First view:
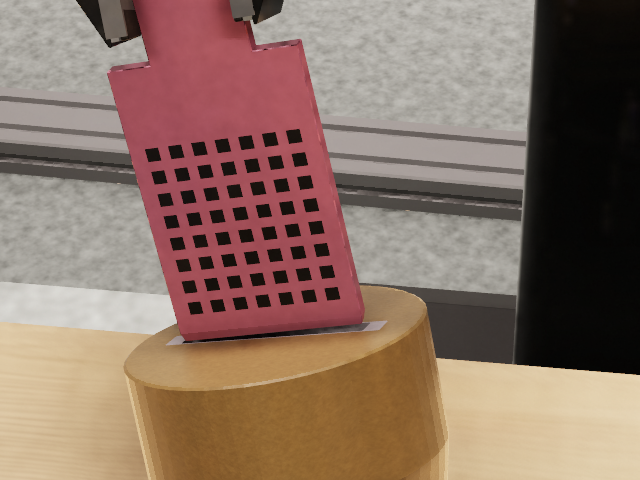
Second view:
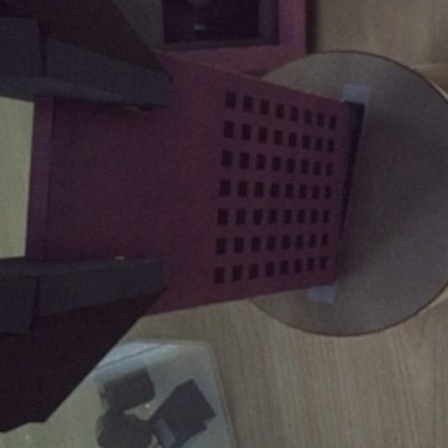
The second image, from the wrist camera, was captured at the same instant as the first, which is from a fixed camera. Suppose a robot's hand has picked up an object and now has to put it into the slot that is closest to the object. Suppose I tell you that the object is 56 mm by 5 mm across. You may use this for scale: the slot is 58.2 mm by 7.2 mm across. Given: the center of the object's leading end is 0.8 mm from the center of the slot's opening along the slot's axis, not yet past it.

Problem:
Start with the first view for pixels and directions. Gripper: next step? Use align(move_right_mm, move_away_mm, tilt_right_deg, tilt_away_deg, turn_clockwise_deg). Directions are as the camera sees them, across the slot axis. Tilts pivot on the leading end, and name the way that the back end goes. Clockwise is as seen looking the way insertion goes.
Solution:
align(0.0, -0.2, 3, 9, 6)
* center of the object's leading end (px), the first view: [273, 330]
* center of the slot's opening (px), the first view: [274, 333]
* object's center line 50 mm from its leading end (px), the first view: [233, 174]
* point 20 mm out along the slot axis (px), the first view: [261, 268]
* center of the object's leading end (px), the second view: [338, 193]
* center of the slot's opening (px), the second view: [338, 193]
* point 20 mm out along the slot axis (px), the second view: [315, 192]
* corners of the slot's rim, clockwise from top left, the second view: [343, 100], [365, 103], [333, 286], [311, 282]
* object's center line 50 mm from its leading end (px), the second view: [241, 188]
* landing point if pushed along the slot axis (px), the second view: [339, 193]
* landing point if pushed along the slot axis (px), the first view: [274, 333]
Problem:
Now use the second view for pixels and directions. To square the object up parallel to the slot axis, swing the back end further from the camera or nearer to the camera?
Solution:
nearer
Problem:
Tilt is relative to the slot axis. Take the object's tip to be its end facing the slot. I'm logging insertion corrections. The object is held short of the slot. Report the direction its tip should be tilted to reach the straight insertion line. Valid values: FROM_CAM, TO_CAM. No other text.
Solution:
FROM_CAM
